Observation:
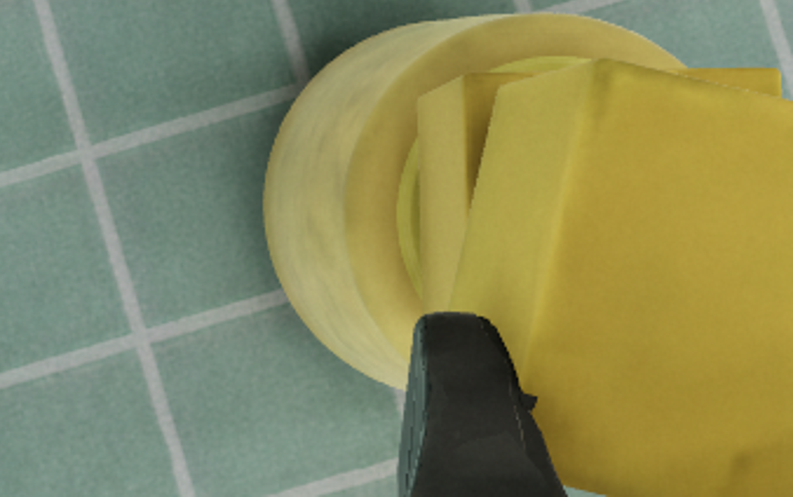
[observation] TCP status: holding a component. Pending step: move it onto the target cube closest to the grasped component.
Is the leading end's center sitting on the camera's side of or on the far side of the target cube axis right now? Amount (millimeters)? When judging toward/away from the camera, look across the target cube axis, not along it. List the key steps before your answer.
Leading end at x=620, y=275, target cube at x=628, y=225
Gap along the axis ≈ 1.6 mm
Pushed straight on, it lands at x=615, y=274
Its miss has a component of 5.6 px towards the camera
Scale that way ≈ 9.32 px/mm
Offset = 5.6 / 9.32 = 0.6 mm
Answer: Camera's side, 0.6 mm

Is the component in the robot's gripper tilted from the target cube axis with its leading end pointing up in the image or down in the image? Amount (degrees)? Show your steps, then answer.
Leading end at x=620, y=275
30 mm back along its center line: x=741, y=306
If it were straight, that would be at x=733, y=300
The difference has a component of 5.4 px down in the image
At about 12.06 px/mm, that's 5.4 / 12.06 = 0.4 mm
Its rear end leans asin(0.4 / 30) = 1° that way, so its leading end points up in the image
Answer: Up, 1°

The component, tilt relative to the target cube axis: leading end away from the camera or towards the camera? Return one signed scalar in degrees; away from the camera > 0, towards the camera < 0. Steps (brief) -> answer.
If it were straight, the component would be seen about 18° from end-on
It's seen about 19° from end-on
Its rear end leans 19 - 18 = 1° away from the camera, so its leading end points towards the camera
Answer: -1

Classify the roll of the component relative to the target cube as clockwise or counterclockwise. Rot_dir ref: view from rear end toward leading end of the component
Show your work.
Across its leading end, its midline runs from x=585, y=431 to x=655, y=120
Matched to the target cube, that would run from x=624, y=435 to x=616, y=115
So it's rolled about 14° clockwise
Answer: Clockwise

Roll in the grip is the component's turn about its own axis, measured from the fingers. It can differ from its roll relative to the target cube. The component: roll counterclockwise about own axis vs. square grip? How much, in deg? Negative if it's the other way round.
-12
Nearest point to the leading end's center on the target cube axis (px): x=632, y=225
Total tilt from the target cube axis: 2°
